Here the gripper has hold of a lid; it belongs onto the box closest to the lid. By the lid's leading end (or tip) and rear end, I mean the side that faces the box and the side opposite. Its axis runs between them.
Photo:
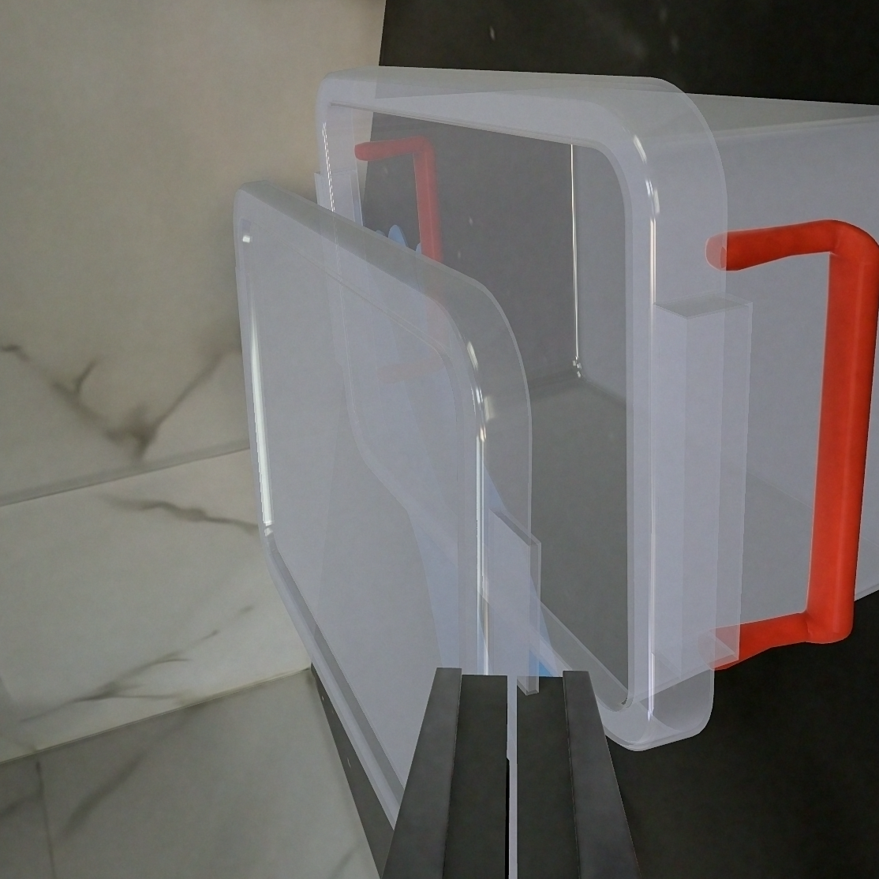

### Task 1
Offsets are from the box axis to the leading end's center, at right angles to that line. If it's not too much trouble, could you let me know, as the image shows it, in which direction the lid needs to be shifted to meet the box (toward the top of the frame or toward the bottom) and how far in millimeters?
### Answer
Toward the top of the frame, 30.6 mm
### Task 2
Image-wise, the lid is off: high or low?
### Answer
Low
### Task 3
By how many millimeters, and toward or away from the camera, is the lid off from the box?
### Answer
7.7 mm away from the camera.
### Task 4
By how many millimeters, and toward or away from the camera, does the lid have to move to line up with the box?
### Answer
7.7 mm toward the camera.
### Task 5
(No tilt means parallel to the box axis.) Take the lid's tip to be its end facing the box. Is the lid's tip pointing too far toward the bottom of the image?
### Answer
Yes
